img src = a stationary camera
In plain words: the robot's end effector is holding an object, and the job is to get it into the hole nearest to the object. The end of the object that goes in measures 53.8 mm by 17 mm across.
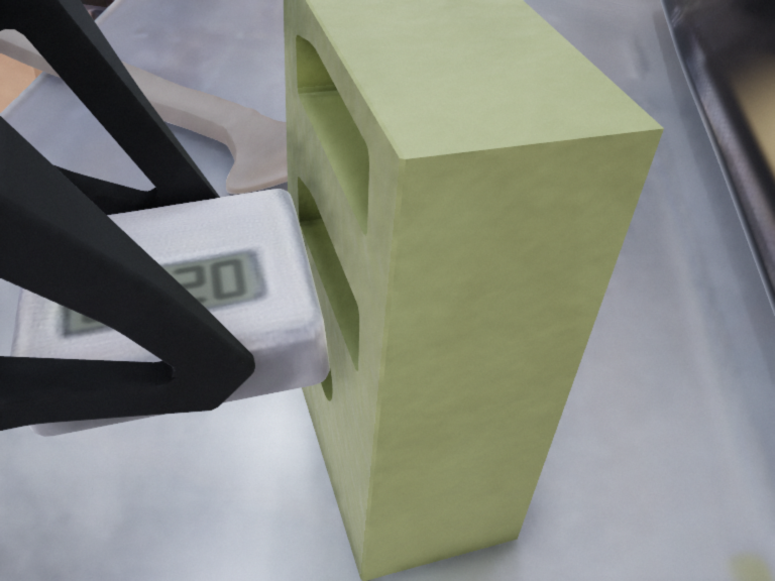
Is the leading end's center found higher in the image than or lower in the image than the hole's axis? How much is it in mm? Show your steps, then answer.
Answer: Leading end at (308, 269), hole at (325, 259)
Gap along the axis ≈ 4.3 mm
Pushed straight in, it lands at (327, 266)
Its miss has a component of 7.1 px toward the bottom of the picture
Scale that way ≈ 4.45 px/mm
Offset = 7.1 / 4.45 = 1.6 mm
Answer: lower, 1.6 mm
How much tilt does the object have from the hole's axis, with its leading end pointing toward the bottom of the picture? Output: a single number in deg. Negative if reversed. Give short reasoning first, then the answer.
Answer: Leading end at (308, 269)
50 mm back along its center line: (76, 310)
If it were straight, that would be at (70, 306)
The difference has a component of 6.0 px toward the bottom of the picture
At about 4.79 px/mm, that's 6.0 / 4.79 = 1.3 mm
Its back end leans asin(1.3 / 50) = 1° that way, so its leading end points toward the top of the picture
Answer: -1
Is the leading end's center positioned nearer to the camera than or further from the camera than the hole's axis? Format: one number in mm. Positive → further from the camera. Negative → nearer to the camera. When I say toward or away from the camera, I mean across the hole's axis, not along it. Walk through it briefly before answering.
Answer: Leading end at (308, 269), hole at (325, 259)
Gap along the axis ≈ 4.3 mm
Pushed straight in, it lands at (327, 266)
Its miss has a component of 0.9 px nearer to the camera
Scale that way ≈ 0.9 px/mm
Offset = 0.9 / 0.9 = 1.0 mm
Answer: -1.0
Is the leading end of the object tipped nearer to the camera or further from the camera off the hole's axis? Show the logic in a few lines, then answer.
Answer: Leading end at (308, 269)
50 mm back along its center line: (76, 310)
If it were straight, that would be at (70, 306)
The difference has a component of 3.6 px further from the camera
At about 0.6 px/mm, that's 3.6 / 0.6 = 6.0 mm
Its back end leans asin(6.0 / 50) = 7° that way, so its leading end points nearer to the camera
Answer: nearer
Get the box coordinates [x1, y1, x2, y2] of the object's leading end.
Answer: [289, 189, 332, 373]
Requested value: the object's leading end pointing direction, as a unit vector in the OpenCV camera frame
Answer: [0.97, -0.18, 0.15]
